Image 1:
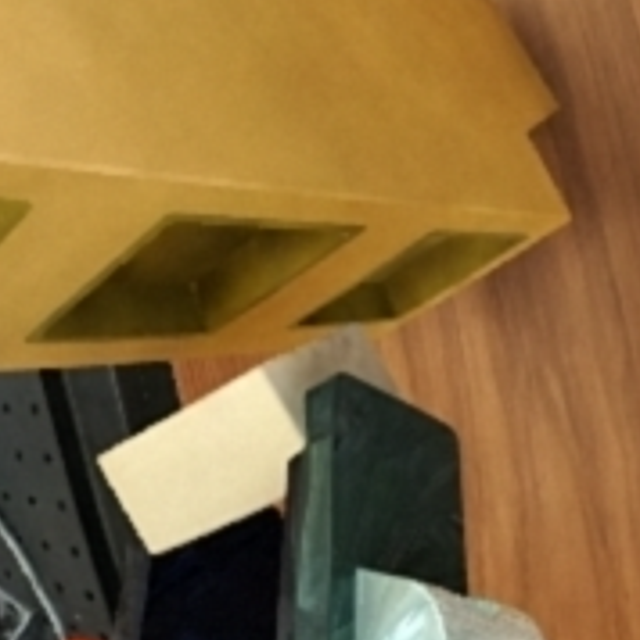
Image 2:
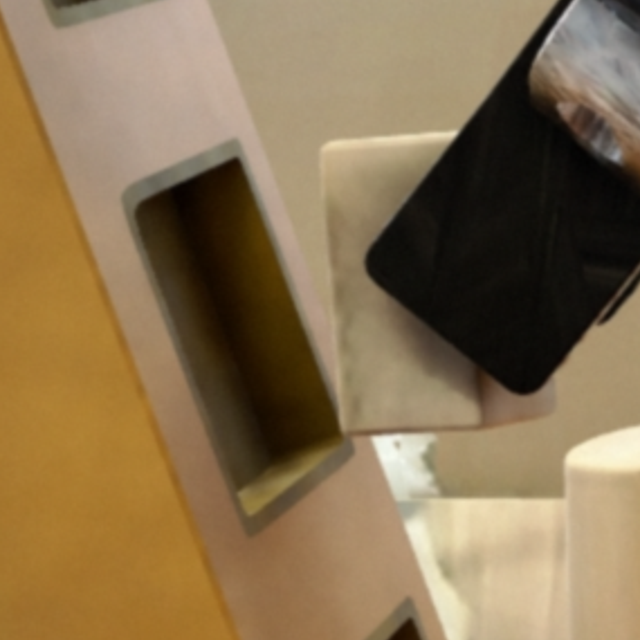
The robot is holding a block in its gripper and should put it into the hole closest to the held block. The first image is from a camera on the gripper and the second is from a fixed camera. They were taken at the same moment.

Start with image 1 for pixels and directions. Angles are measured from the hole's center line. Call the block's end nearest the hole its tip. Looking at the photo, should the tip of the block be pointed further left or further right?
It should be pointed further right.
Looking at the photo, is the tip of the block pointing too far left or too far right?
It's pointing too far left.
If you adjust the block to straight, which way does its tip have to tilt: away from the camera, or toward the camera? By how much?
Away from the camera, 9.6 degrees
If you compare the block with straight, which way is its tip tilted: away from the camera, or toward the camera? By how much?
Toward the camera, 9.6 degrees
